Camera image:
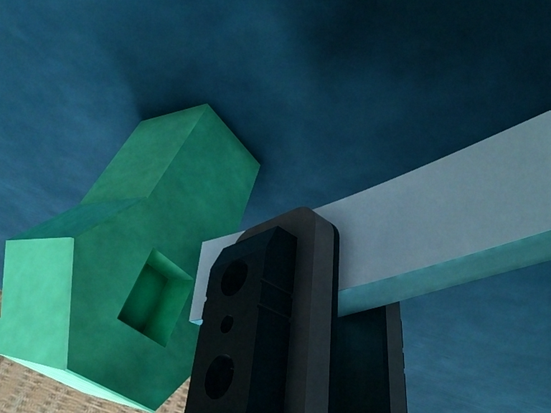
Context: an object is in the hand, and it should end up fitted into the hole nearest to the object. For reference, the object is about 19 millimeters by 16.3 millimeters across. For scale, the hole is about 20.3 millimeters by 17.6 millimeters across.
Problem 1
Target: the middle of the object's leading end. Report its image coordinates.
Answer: (223, 292)

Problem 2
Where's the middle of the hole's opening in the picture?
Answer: (159, 297)

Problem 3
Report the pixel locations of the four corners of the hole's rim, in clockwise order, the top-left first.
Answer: (153, 247), (195, 280), (165, 347), (116, 318)

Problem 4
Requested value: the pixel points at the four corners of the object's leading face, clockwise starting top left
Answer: (202, 242), (252, 268), (245, 343), (188, 321)

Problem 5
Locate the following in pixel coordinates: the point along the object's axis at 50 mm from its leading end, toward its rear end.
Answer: (419, 223)

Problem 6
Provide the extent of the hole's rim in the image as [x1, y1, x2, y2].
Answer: [116, 247, 195, 347]

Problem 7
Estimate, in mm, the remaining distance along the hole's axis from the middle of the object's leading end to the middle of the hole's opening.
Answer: 25.4 mm

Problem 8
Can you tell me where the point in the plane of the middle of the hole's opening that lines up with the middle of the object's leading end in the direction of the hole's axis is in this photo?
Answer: (153, 288)

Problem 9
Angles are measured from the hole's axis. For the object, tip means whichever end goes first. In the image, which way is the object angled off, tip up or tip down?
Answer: Tip down

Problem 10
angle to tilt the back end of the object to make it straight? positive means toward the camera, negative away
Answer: -5°

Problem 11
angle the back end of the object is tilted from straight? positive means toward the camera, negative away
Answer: +5°

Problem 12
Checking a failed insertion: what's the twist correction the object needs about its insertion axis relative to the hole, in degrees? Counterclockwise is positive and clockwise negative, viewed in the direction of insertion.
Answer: -7°

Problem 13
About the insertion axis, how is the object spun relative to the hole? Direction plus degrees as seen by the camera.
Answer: CCW 7°

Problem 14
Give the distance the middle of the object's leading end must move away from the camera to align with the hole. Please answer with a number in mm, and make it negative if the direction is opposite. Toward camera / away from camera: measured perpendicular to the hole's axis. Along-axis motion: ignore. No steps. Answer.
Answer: +2.3

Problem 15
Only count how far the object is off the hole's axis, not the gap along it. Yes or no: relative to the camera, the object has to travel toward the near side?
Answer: No
